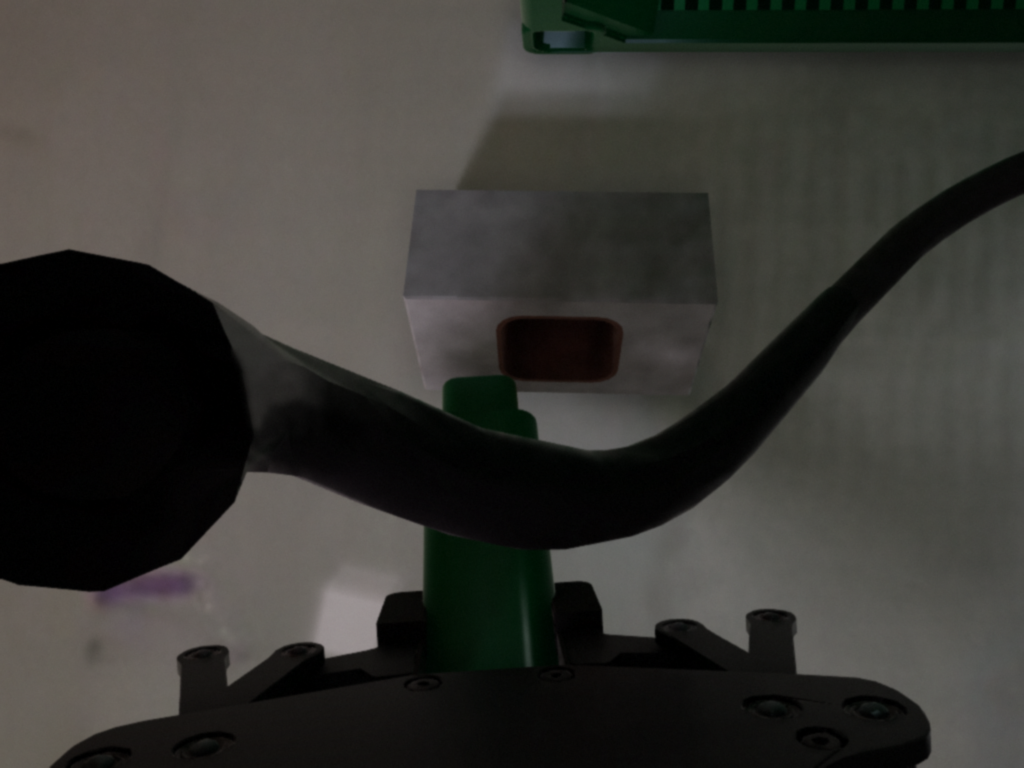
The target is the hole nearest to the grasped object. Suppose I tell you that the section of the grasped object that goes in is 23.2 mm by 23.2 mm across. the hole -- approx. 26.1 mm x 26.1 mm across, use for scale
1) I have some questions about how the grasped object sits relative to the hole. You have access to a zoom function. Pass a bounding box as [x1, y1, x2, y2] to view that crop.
[240, 240, 760, 760]
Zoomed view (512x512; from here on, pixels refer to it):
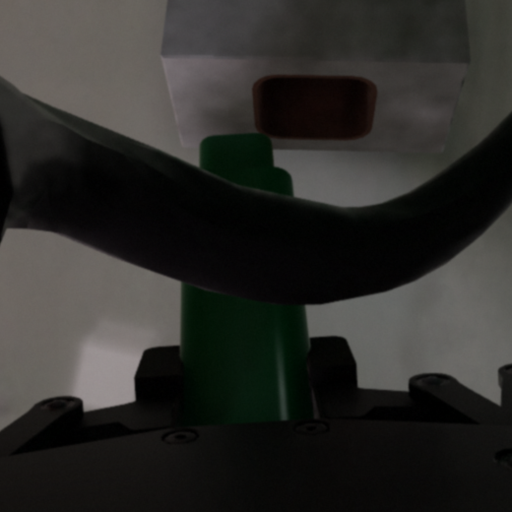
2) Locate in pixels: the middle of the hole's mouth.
(313, 109)
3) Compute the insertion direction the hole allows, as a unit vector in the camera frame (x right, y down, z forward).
[0.04, -0.87, 0.50]
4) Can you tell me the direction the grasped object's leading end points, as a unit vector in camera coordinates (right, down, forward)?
[-0.06, -0.71, 0.70]
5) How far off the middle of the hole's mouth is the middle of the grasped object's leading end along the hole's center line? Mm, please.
14 mm
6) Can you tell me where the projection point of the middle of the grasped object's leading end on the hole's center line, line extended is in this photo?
(313, 160)
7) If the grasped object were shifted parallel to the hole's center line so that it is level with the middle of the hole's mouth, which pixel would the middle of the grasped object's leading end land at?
(239, 106)
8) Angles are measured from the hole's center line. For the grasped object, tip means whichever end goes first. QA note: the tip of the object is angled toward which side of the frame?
Left
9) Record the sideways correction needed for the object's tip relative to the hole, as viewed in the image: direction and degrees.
Right, 6°
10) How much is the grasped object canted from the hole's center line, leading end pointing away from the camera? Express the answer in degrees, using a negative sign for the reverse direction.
15
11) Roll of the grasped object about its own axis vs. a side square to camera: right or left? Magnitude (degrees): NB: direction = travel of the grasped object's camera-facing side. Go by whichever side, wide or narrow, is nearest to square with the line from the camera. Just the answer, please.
1 degree left
